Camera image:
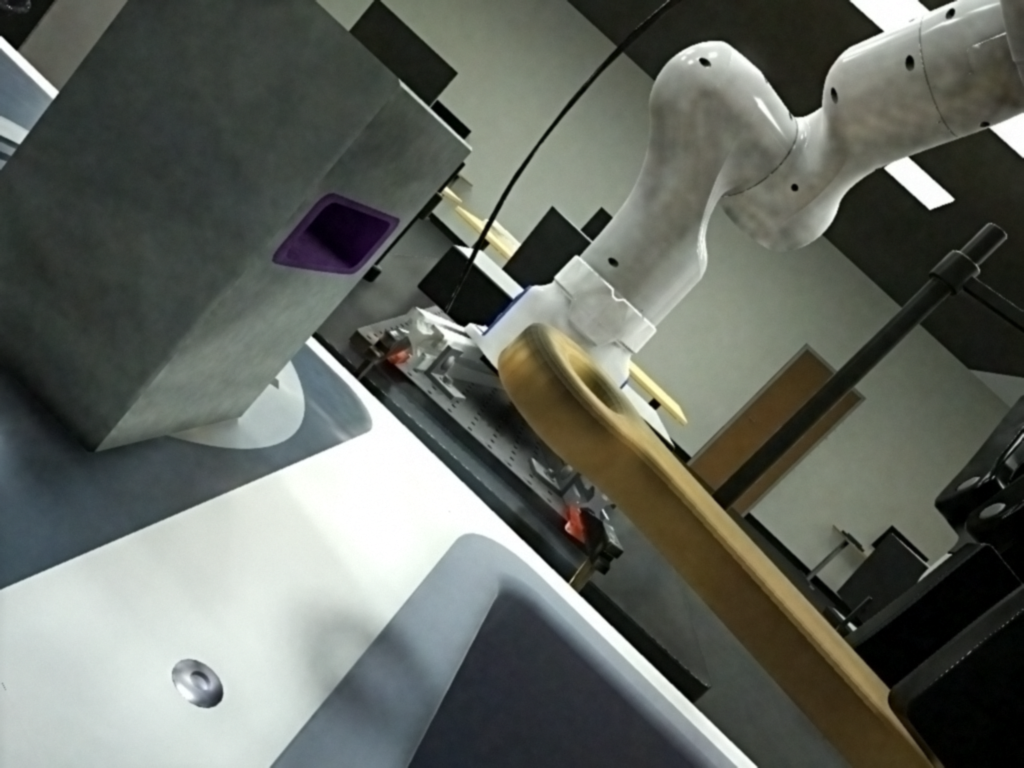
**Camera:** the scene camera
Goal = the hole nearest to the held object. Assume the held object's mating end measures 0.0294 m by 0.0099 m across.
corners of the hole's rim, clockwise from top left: (330, 200), (393, 223), (352, 270), (280, 258)
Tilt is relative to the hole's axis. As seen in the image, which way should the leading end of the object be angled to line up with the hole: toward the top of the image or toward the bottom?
bottom
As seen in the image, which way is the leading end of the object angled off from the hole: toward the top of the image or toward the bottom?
top
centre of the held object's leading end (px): (516, 336)
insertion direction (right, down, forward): [-0.72, -0.69, 0.07]
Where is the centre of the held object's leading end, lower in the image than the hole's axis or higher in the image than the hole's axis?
higher
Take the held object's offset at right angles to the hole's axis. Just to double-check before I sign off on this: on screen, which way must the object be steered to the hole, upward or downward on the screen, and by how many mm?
Downward, 8 mm
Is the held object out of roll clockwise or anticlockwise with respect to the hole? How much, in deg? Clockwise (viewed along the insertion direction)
6° anticlockwise
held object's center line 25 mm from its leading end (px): (615, 450)
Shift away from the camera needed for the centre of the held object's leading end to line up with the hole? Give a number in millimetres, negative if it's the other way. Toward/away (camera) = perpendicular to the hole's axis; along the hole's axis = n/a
-1
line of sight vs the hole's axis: 71°
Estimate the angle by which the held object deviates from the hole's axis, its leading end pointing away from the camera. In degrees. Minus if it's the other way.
0
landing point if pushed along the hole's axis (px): (377, 204)
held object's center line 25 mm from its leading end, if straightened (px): (625, 440)
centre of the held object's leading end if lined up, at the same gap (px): (481, 372)
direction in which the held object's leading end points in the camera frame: [-0.66, -0.75, 0.06]
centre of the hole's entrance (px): (342, 239)
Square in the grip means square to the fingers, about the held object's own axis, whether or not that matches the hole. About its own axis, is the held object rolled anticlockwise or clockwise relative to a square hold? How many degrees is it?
21° anticlockwise
